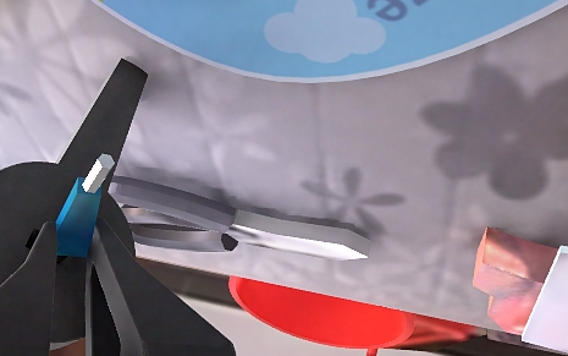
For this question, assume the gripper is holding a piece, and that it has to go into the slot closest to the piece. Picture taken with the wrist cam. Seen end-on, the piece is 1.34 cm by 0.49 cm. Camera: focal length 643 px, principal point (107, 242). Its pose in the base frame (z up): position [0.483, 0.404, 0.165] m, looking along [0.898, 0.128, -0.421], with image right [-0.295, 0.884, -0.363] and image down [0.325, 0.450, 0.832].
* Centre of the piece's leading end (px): (67, 249)
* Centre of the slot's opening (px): (50, 248)
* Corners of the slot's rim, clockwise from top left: (33, 227), (75, 250), (67, 268), (24, 246)
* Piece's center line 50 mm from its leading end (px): (99, 165)
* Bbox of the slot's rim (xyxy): [24, 227, 75, 268]
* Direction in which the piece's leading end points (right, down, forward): [-0.21, 0.43, 0.88]
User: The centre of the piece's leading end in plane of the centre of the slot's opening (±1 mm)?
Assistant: No
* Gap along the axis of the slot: 9.9 mm
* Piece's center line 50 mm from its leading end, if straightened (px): (131, 194)
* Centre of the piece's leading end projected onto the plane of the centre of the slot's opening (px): (57, 257)
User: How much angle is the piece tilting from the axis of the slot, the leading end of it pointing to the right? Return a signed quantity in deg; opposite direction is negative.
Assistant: 9
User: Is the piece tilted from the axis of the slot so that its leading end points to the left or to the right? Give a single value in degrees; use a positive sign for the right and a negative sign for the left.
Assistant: 9
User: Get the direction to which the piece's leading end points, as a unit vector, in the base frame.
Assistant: [0.99, 0.12, 0.06]
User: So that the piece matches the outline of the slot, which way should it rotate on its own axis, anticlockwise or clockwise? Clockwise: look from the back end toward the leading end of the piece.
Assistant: Clockwise
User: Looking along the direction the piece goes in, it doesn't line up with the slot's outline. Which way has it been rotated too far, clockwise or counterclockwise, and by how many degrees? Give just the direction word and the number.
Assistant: counterclockwise 17
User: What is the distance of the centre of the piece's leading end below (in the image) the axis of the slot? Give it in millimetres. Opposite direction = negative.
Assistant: 3.1
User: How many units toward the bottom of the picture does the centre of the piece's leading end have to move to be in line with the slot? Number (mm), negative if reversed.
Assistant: -3.1
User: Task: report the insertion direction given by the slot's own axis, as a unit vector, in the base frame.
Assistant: [1.00, -0.09, 0.00]
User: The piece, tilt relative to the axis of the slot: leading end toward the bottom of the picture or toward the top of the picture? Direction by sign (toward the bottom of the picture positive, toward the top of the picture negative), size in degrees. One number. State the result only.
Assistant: 8
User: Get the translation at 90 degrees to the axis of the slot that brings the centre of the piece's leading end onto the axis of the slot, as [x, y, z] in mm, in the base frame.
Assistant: [-0.3, -3.5, -1.8]
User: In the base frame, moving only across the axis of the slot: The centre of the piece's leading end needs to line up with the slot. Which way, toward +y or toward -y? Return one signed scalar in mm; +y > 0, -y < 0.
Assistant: -3.5
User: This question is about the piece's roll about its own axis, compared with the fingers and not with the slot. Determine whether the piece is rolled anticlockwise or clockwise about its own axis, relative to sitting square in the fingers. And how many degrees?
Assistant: Clockwise, 1 degree
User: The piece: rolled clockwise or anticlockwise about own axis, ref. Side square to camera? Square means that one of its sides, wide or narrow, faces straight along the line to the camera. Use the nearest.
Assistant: Anticlockwise
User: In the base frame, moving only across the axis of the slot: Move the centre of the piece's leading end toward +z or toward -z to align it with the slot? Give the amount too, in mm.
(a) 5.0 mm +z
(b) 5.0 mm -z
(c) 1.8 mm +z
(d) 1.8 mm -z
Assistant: d
